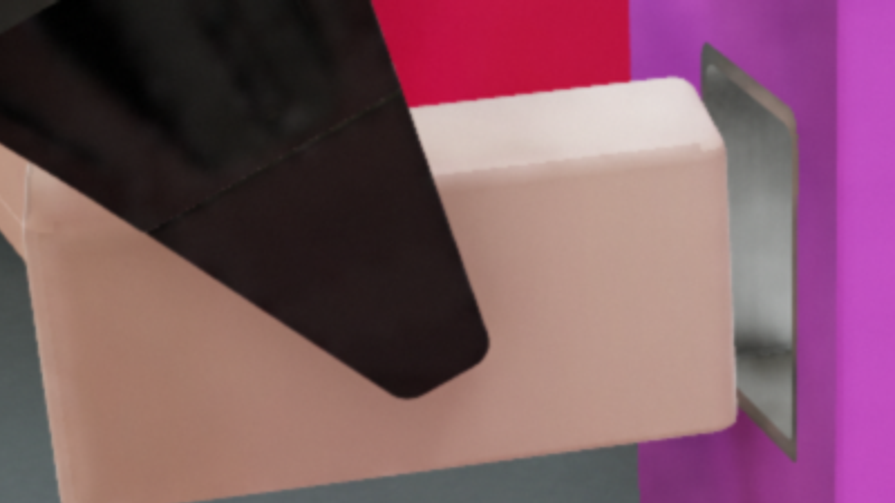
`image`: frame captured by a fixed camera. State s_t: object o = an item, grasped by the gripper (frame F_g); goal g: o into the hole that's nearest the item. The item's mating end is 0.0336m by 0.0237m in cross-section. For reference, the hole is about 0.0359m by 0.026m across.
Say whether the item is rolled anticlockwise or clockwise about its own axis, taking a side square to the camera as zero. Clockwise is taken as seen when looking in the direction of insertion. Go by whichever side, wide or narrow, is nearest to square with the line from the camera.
Clockwise
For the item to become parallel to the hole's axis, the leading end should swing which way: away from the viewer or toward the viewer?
Away
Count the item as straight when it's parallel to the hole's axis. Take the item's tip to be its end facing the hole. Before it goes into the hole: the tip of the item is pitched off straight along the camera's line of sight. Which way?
Toward the lens
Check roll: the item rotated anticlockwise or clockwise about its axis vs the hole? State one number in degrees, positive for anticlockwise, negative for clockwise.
-1
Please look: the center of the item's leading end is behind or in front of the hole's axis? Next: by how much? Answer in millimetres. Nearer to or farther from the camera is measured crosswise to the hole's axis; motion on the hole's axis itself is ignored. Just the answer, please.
0.0 mm
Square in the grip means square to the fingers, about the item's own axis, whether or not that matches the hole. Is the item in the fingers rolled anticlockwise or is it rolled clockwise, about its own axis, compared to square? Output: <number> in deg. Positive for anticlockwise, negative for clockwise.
-3
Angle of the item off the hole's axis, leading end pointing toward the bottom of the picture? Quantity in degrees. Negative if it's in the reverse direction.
1
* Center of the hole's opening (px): (748, 249)
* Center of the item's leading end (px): (719, 249)
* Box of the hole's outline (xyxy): [705, 54, 792, 448]
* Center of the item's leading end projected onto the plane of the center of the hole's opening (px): (748, 245)
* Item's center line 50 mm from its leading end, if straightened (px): (261, 314)
